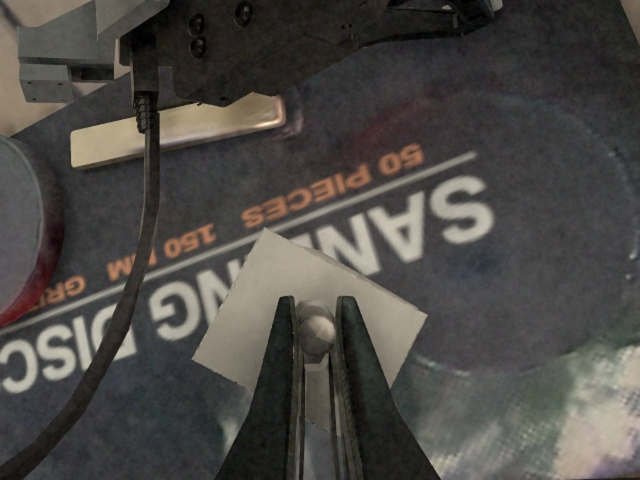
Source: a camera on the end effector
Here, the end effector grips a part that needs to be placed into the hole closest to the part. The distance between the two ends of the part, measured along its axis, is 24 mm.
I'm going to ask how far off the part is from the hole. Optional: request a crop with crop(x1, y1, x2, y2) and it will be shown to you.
crop(250, 240, 410, 400)
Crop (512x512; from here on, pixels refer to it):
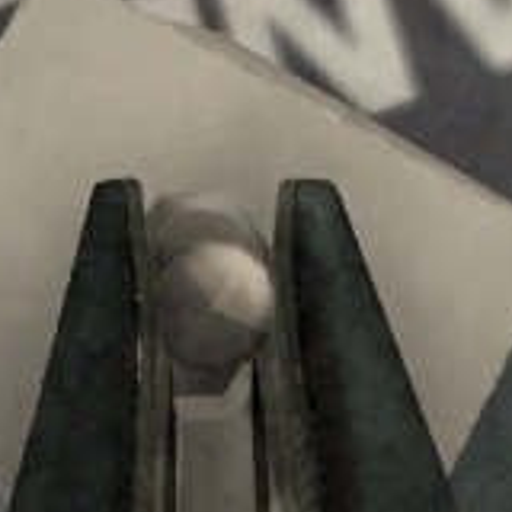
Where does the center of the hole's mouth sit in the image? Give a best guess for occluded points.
(177,327)
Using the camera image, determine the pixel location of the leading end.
(196,253)
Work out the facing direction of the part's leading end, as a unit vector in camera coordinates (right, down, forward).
[-0.07, -0.03, 1.00]
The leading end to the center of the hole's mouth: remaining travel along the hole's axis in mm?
Can't tell exactly from nearly end-on: roughly 4 to 22 mm. A side view would help.
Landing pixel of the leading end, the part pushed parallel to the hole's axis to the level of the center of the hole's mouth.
(192,248)
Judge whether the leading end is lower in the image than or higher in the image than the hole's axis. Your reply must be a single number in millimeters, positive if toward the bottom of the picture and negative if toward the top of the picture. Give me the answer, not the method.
-6.4
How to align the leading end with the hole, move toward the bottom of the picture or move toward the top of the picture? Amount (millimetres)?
6.4 mm down
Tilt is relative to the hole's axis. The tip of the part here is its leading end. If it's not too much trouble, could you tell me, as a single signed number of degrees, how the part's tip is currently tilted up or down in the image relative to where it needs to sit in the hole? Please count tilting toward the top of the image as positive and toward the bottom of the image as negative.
+5°
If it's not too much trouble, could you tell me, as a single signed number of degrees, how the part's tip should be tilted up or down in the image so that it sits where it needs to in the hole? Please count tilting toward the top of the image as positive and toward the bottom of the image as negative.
-5°
